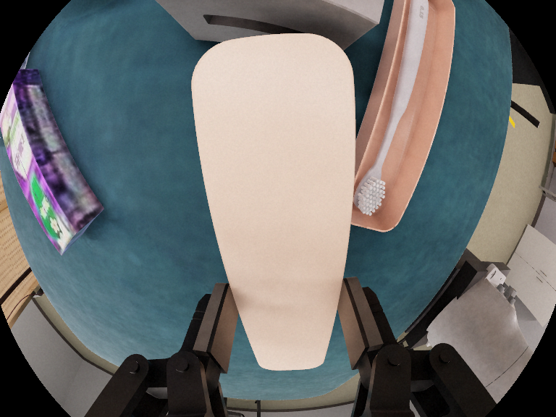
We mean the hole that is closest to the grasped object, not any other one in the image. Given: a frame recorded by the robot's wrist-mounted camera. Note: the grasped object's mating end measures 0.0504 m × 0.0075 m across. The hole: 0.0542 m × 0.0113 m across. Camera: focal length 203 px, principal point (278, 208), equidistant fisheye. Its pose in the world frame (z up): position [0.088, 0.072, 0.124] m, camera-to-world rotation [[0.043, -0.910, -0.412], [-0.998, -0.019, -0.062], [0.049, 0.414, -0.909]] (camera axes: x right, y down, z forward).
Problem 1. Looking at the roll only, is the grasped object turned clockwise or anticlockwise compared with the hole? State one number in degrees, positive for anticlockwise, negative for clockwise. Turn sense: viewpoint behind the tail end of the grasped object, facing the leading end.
4.1
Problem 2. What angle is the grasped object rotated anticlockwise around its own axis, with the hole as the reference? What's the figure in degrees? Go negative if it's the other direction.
4.1
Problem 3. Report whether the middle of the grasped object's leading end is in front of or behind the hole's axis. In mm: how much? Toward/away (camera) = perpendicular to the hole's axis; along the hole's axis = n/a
in front, 27.1 mm
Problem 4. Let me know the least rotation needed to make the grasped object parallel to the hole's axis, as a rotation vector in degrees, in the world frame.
[0, 0, -20]
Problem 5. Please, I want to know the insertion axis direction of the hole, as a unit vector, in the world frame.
[0.97, -0.24, 0.00]
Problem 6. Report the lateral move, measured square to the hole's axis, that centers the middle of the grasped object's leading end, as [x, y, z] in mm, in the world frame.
[1.8, 7.4, -26.3]
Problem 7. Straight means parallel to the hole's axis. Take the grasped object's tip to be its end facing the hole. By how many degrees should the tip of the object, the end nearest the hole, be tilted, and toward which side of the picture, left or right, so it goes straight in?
19.9° to the right
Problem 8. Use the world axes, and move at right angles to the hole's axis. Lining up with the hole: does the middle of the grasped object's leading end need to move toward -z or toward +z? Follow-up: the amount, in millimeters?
-z, 26.3 mm
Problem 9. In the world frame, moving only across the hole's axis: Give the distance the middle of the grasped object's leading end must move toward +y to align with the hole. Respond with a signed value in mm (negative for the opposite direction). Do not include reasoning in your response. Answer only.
7.4
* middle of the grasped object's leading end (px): (268, 37)
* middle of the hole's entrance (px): (261, 26)
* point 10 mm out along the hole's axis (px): (255, 44)
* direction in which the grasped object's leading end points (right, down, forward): [-0.07, -0.91, -0.41]
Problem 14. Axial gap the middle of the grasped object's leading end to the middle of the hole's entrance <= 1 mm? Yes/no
no
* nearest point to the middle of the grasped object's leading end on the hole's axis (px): (251, 56)
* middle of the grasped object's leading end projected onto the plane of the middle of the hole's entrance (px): (282, 1)
